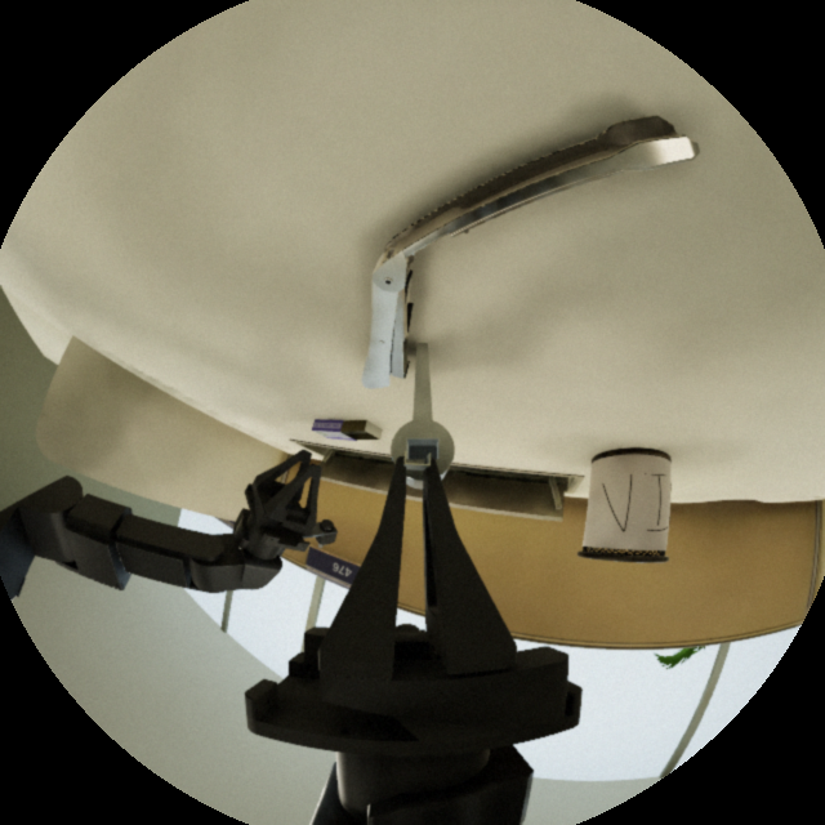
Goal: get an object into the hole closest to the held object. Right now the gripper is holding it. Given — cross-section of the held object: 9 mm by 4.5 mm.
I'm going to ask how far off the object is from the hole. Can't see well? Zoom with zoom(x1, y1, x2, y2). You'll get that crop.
zoom(340, 400, 470, 530)
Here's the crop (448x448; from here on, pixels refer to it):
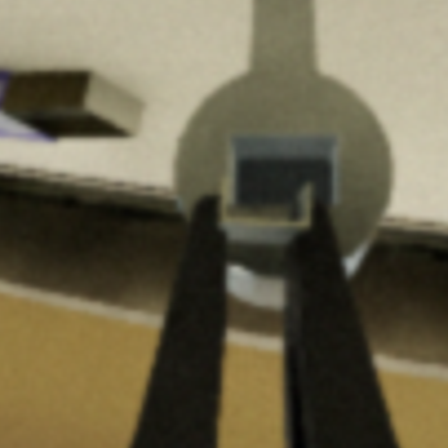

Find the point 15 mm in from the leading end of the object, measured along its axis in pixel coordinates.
x=261, y=212

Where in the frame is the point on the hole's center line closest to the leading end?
x=284, y=168

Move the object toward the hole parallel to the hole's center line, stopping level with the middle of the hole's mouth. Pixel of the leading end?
x=255, y=225

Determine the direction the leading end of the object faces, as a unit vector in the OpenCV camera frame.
[-0.04, 0.25, 0.97]

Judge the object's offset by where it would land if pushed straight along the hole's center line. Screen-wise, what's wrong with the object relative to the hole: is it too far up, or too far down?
It's too far down on the screen.

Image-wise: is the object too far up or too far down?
Too far down

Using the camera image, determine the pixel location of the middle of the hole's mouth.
x=284, y=169

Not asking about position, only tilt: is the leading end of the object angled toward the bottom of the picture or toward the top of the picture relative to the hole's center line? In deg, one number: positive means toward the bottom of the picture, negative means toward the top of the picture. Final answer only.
-5

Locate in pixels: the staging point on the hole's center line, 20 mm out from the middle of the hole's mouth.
x=286, y=127

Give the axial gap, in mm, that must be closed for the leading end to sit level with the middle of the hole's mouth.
Unclear from nearly end-on: about 0 to 8 mm. A side view would settle it.

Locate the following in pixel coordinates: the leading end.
x=255, y=224
